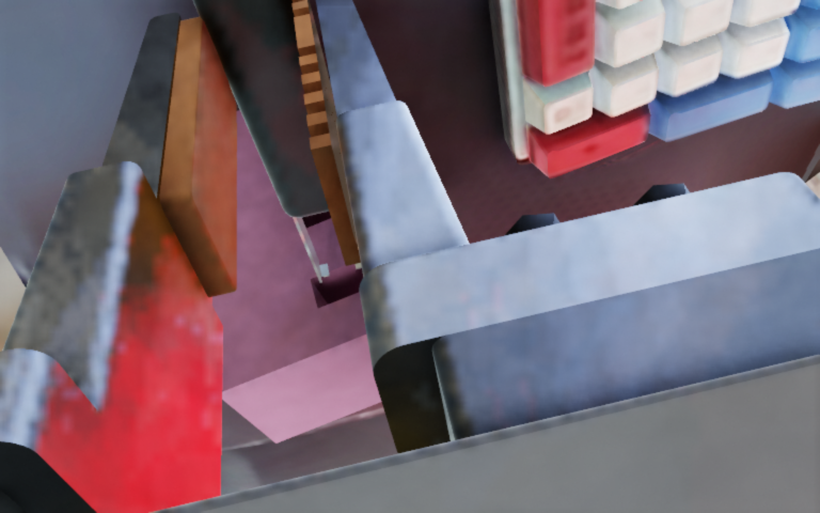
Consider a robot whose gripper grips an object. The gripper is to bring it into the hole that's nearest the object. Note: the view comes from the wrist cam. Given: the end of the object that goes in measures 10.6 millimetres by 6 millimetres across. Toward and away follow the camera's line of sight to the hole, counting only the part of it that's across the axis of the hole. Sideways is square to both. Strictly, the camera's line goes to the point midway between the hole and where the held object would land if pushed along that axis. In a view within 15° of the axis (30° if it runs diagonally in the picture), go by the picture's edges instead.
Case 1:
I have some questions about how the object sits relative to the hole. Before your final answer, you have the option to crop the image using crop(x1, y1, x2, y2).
crop(220, 160, 420, 360)
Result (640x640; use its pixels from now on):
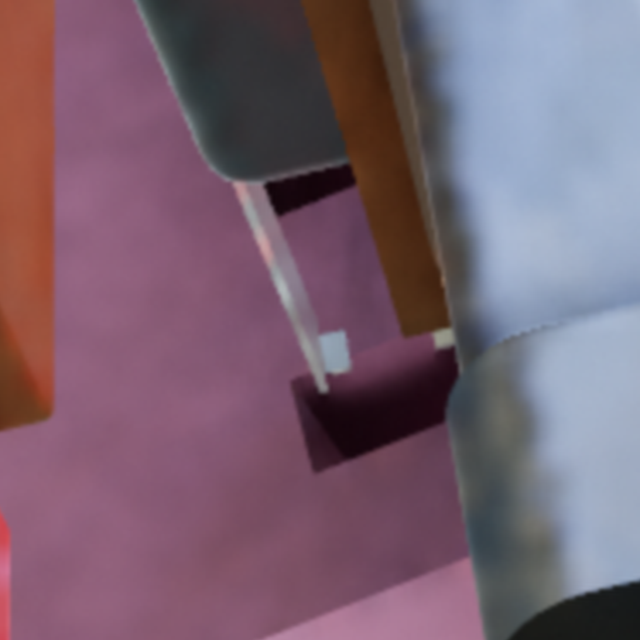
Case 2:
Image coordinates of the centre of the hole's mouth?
[387, 392]
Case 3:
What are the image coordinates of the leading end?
[390, 341]
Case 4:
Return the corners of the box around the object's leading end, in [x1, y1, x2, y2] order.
[309, 288, 473, 396]
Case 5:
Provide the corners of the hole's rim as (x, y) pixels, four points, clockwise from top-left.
[289, 380], [458, 312], [488, 404], [313, 475]
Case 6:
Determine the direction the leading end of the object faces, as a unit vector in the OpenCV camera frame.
[0.09, 0.50, 0.86]
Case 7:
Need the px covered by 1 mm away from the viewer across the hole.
11.5
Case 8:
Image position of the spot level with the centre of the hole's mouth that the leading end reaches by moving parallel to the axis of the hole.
[401, 358]
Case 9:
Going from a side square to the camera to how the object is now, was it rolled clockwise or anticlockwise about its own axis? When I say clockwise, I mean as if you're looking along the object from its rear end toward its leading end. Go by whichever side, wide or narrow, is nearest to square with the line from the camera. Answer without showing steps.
clockwise
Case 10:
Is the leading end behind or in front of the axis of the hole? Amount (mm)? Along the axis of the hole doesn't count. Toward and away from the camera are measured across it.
1.9 mm behind
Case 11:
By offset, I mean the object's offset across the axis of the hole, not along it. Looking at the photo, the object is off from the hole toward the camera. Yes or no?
No
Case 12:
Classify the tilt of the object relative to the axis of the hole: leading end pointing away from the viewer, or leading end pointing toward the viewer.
away
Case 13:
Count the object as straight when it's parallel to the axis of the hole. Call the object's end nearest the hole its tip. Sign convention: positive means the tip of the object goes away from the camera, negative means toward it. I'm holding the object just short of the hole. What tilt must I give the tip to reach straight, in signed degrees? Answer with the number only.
-8
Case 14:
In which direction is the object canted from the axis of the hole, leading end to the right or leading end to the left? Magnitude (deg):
6° left
